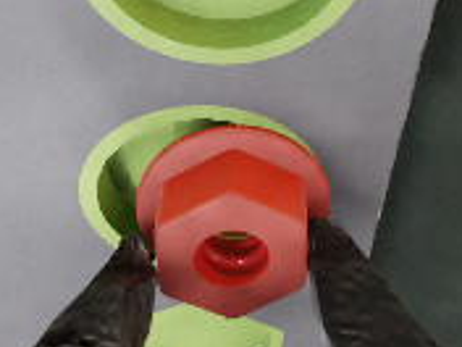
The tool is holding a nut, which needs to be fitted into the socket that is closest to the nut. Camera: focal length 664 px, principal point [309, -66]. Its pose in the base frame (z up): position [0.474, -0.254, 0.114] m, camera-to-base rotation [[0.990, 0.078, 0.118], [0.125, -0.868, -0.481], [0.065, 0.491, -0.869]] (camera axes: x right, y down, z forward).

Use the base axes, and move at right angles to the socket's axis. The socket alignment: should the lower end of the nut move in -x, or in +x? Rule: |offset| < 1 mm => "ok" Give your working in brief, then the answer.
Move right ≈ -5.6 mm, along [1.00, 0.02, 0.00]
Move away from the camera ≈ 1.7 mm, along [0.02, -1.00, 0.00]
x: -5.6 × 1.0 + 1.7 × 0.02 = -5.6 mm
=> -x

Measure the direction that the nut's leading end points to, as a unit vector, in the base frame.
[0.01, -0.13, -0.99]

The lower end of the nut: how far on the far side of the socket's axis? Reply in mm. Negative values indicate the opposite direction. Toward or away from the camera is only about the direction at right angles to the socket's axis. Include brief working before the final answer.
Leading end at [234, 200], socket at [204, 196]
Gap along the axis ≈ 2.2 mm
Pushed straight in, it lands at [235, 190]
Its miss has a component of 6.2 px towards the camera
Scale that way ≈ 3.73 px/mm
Offset = 6.2 / 3.73 = 1.7 mm
=> -1.7

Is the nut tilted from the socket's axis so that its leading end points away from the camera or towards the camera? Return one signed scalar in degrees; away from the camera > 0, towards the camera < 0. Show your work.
If it were straight, the nut would be seen about 51° from end-on
It's seen about 44° from end-on
Its rear end leans 51 - 44 = 7° towards the camera, so its leading end points away from the camera
=> 7

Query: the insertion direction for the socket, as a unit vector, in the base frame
[0.00, 0.00, -1.00]
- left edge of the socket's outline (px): [96, 194]
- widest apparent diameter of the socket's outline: 211 px
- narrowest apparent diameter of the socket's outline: 143 px
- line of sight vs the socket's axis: 51°
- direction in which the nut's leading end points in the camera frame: [-0.07, -0.37, 0.93]
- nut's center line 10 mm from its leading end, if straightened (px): [232, 251]
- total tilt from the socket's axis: 8°
